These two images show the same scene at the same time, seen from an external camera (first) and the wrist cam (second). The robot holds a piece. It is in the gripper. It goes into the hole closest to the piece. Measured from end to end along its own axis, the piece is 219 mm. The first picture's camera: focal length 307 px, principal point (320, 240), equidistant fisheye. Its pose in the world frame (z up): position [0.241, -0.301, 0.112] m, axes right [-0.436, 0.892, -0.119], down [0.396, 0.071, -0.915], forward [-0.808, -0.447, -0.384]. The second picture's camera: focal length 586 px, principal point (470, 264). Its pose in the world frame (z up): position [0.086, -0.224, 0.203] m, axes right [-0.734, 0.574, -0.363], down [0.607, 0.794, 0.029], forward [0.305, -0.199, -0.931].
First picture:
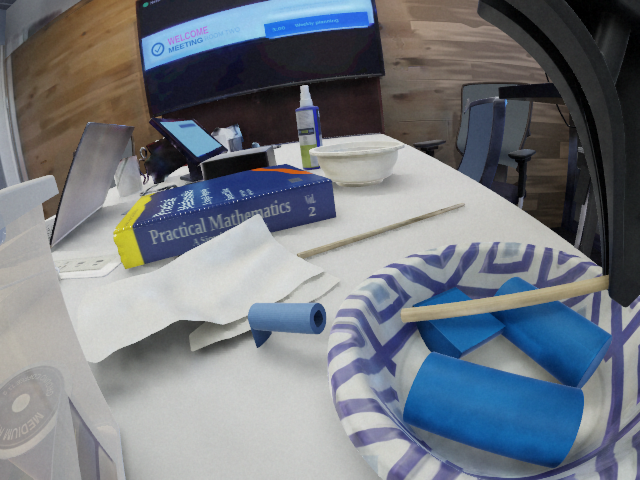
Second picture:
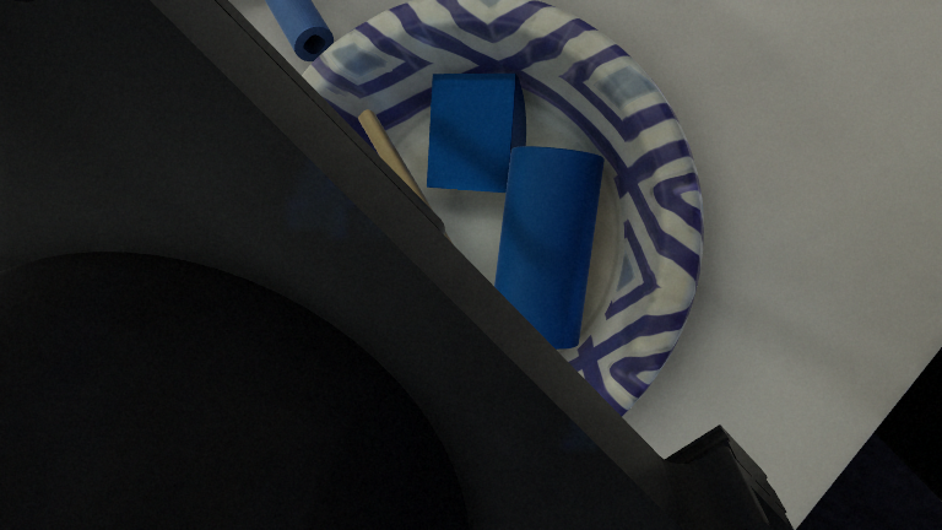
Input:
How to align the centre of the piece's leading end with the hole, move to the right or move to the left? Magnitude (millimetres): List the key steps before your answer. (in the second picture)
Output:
Leading end at (366, 116), hole at (314, 44)
Gap along the axis ≈ 39.6 mm
Pushed straight in, it lands at (319, 40)
Its miss has a component of 6.9 px to the right
Scale that way ≈ 2.79 px/mm
Offset = 6.9 / 2.79 = 2.5 mm
So: Left, 2.5 mm
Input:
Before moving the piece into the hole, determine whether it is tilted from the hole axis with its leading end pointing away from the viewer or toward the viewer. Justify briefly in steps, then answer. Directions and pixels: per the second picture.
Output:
If it were straight, the piece would be seen about 50° from end-on
It's seen about 46° from end-on
Its rear end leans 50 - 46 = 4° toward the viewer, so its leading end points away from the viewer
So: Away
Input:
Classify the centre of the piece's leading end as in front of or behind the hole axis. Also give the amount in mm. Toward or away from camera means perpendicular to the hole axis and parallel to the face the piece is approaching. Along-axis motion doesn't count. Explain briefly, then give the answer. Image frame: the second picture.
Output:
The second picture: leading end at (366, 116), hole at (314, 44)
The first picture: leading end at (402, 315), hole at (318, 318)
Let g be the gap along the axis, d the offset away from the second picture's camera, and s the offset to the right in the second picture
s ≈ 2.5 mm
In the second picture it looks 26.5 mm out along the axis: 0.68 g + 0.73 d - 0.01 s = 26.5
In the first picture it looks -1.2 mm across the axis (down is positive): 0.96 d - 0.27 s = -1.2
Solving: g = 39.6 mm, d = -0.5 mm
So: In front, 0.5 mm
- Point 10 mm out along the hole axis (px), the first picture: (337, 319)
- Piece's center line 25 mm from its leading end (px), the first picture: (461, 308)
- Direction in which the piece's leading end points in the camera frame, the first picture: [-0.83, 0.19, 0.52]
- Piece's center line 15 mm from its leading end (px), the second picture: (384, 146)
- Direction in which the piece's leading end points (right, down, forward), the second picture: [-0.47, -0.76, 0.45]
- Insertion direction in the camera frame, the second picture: [-0.49, -0.78, 0.38]
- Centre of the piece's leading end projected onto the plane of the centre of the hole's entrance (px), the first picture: (321, 316)
